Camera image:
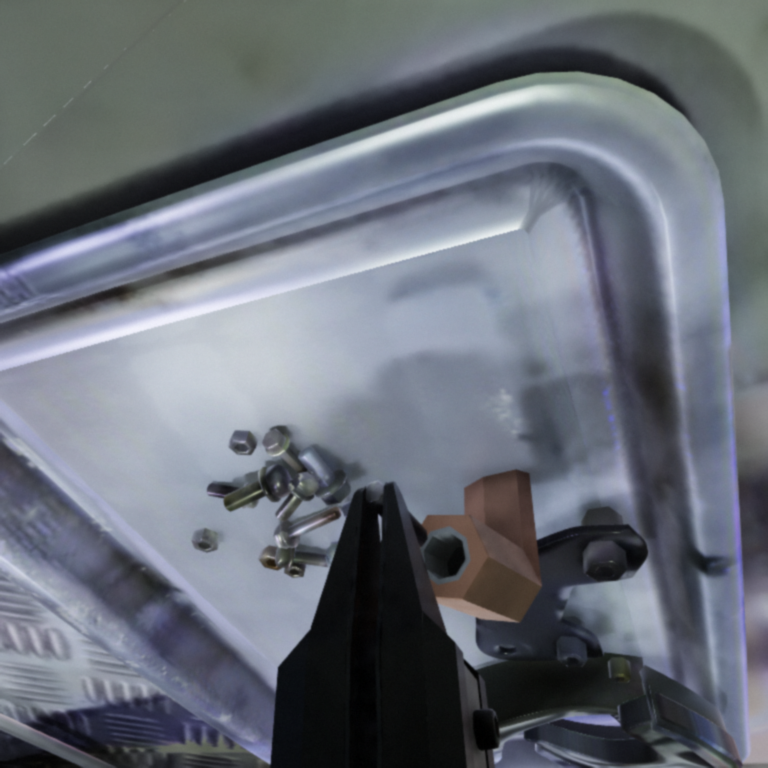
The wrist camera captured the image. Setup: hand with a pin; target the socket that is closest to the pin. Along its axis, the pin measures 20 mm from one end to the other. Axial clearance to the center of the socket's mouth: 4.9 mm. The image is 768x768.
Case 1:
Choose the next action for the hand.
Swing the pin's back end 11 deg down in the image and 5 deg closer to the camera, pivoting on its leading end. Move the pin 4 mm closer to the camera. Then slide it straight in.
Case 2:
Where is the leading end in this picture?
(417, 537)
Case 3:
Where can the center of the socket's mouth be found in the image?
(444, 555)
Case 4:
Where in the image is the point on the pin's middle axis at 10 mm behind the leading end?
(396, 515)
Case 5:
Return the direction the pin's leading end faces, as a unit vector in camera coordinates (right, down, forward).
[0.45, 0.60, 0.66]
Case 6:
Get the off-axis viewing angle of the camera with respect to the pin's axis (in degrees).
37
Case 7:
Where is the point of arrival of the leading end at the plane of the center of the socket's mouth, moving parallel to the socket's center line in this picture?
(428, 543)
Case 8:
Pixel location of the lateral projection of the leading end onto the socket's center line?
(433, 549)
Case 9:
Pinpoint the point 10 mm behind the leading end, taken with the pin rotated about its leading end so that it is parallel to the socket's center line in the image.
(394, 526)
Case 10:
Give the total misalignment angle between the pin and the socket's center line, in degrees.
12
